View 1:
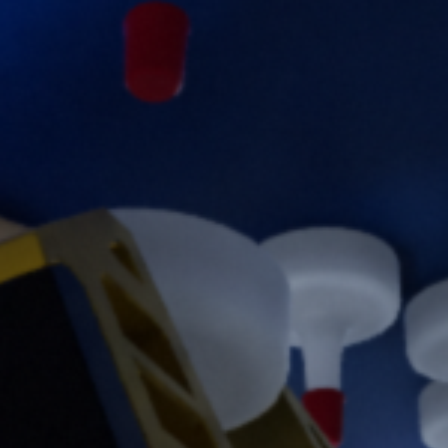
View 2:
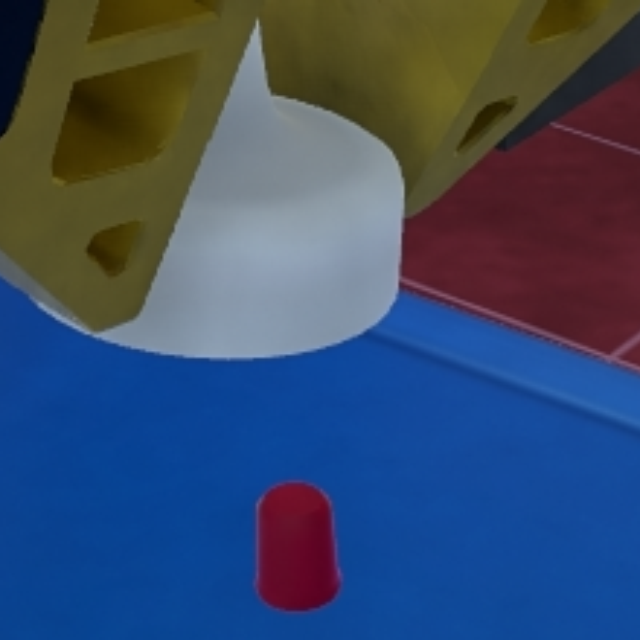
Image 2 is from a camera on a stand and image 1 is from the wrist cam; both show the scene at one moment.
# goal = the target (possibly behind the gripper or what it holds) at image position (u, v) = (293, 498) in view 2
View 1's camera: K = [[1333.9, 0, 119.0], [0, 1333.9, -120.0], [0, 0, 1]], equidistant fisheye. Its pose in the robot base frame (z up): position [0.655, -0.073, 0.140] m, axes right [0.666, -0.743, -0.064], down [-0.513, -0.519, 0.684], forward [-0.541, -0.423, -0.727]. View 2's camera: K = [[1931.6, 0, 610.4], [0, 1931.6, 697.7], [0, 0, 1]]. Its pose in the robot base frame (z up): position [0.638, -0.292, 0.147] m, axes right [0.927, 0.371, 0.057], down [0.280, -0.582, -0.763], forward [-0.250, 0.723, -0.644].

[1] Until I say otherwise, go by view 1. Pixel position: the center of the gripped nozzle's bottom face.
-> (150, 293)
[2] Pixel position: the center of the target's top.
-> (153, 88)
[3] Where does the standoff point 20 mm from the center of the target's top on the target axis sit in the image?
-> (144, 227)
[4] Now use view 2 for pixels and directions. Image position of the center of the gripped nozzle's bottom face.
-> (211, 275)
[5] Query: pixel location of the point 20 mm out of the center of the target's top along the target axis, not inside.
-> (282, 313)
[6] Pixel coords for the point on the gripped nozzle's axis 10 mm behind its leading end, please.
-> (212, 163)
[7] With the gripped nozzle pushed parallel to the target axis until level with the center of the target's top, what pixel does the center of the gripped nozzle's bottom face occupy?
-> (231, 514)
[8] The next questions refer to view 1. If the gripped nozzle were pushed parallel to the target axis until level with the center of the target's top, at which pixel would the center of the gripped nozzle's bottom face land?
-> (160, 118)
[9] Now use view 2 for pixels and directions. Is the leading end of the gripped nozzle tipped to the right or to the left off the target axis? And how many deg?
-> 5° left
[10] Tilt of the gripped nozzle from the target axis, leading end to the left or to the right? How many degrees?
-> 5° left
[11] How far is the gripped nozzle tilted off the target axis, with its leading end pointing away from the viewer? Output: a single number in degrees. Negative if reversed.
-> -4
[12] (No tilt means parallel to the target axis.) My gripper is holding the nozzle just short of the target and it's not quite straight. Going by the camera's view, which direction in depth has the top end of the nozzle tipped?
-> Away from the camera
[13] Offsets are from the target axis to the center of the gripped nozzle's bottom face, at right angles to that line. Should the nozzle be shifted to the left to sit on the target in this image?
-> No
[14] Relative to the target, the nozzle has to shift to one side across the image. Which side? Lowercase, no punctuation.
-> right
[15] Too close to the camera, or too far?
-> Too close.
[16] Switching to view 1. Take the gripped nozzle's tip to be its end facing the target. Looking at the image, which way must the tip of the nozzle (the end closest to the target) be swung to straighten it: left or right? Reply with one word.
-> left
